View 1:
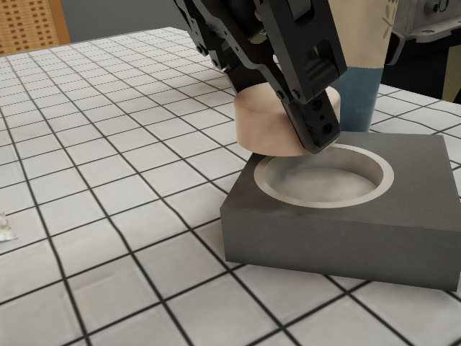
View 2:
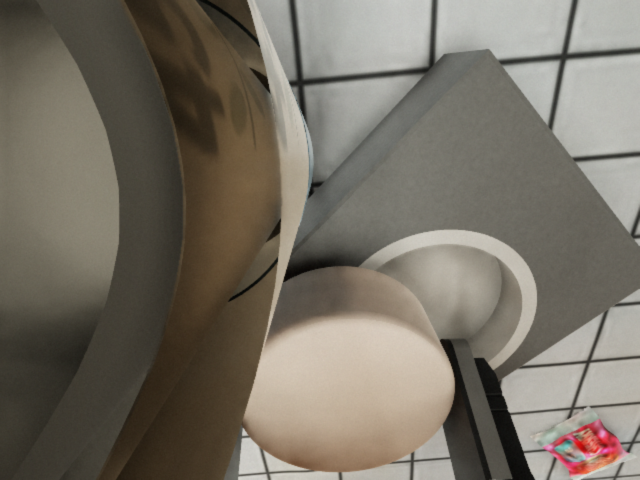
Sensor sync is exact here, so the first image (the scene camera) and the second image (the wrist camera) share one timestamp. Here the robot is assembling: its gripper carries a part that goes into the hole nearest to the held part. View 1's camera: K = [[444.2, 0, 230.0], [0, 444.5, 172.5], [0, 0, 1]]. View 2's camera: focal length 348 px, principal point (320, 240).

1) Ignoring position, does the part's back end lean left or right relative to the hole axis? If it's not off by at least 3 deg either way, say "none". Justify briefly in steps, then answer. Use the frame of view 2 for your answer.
Leading end at (338, 344)
20 mm back along its center line: (343, 390)
If it were straight, that would be at (343, 391)
The difference has a component of 0.4 px right
At about 3.3 px/mm, that's 0.4 / 3.3 = 0.1 mm
Its back end leans asin(0.1 / 20) = 0° that way
Final answer: none
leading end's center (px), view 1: (286, 134)
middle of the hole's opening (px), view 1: (321, 171)
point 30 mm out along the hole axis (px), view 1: (322, 121)
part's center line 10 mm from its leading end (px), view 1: (286, 119)
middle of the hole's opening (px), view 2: (432, 322)
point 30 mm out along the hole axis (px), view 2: (464, 387)
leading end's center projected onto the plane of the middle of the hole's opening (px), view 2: (336, 325)
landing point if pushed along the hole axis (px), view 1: (287, 149)
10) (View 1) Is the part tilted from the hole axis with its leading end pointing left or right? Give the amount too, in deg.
left, 1 deg
